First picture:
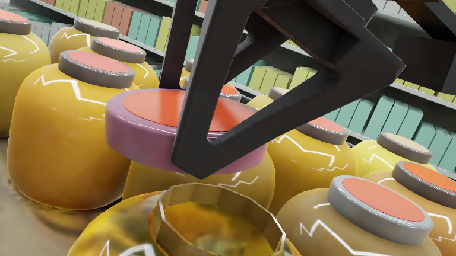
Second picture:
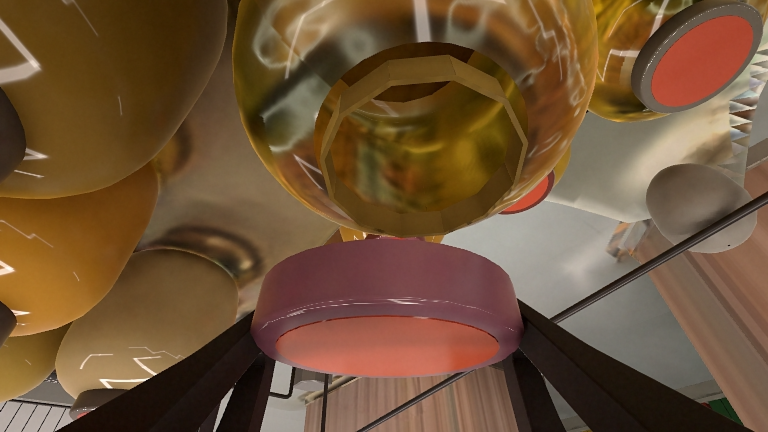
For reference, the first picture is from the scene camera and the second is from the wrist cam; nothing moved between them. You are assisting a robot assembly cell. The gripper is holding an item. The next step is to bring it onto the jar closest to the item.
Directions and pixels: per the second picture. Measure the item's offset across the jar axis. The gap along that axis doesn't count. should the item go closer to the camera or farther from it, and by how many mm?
closer to the camera, 23.3 mm
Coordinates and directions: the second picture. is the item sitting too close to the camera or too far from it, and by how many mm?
too far from the camera, 23.3 mm
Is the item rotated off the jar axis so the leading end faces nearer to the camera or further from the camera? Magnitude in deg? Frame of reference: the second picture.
Nearer, 8°
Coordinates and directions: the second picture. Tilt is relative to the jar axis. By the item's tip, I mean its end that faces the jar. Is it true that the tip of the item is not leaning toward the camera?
No
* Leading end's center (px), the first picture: x=187, y=139
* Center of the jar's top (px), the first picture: x=223, y=216
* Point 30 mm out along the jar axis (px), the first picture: x=243, y=160
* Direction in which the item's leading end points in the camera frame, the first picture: [-0.16, 0.94, 0.30]
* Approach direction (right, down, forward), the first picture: [-0.31, 0.91, 0.29]
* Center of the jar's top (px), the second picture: x=422, y=173
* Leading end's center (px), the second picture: x=387, y=301
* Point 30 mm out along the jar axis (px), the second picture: x=435, y=250
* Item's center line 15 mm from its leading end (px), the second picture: x=387, y=353
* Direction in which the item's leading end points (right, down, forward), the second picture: [0.00, -0.82, 0.57]
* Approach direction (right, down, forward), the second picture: [-0.03, -0.72, 0.69]
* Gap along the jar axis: 29.5 mm
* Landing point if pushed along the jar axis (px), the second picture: x=384, y=227
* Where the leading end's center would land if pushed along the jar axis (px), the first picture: x=170, y=194
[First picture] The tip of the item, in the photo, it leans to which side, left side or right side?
right
